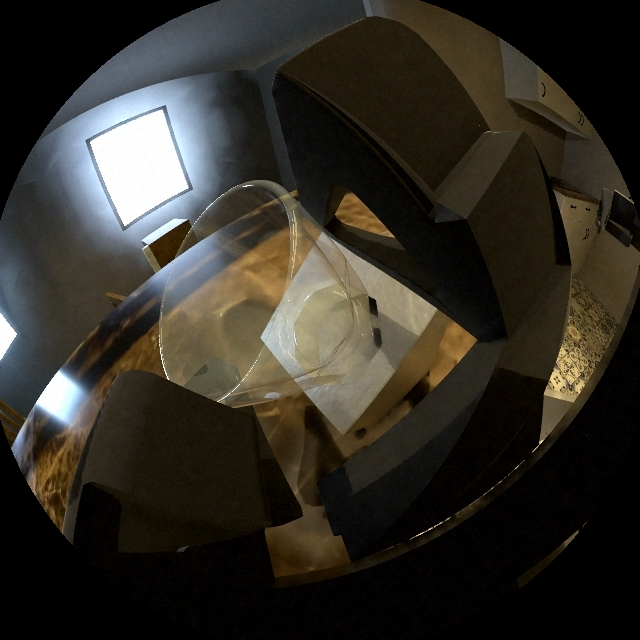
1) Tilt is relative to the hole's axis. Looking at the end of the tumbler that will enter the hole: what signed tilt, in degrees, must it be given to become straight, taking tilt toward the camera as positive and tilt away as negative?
6°

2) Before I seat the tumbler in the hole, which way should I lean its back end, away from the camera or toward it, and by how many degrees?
Away from the camera, by 6 degrees.

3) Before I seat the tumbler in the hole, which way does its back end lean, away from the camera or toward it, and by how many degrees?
Toward the camera, by 6 degrees.

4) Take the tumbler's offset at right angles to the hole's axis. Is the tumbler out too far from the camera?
No

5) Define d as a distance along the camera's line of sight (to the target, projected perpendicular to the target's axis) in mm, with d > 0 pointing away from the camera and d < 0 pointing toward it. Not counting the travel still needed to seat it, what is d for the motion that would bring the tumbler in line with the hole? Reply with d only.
5.7

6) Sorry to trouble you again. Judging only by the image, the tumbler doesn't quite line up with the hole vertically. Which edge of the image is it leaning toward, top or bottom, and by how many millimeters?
Top, 2.7 mm
